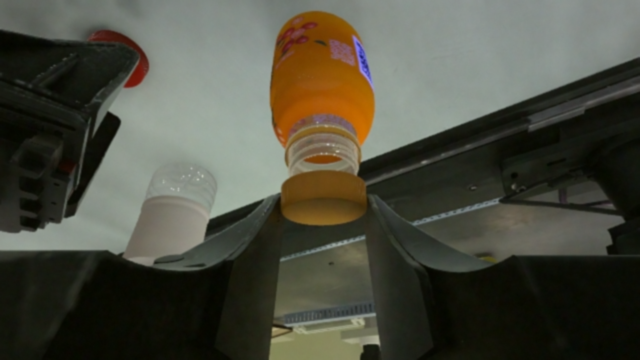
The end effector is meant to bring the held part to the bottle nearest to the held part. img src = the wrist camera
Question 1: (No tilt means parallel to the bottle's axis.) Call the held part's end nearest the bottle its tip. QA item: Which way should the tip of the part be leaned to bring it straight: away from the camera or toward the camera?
The tip should be leaned 12° away from the camera.
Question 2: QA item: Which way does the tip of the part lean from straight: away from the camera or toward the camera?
The tip leans 12° toward the camera.
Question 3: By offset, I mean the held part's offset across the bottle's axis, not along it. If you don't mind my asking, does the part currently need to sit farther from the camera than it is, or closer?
farther
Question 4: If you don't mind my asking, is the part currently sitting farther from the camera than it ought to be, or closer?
closer
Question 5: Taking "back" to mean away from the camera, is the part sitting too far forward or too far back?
too far forward
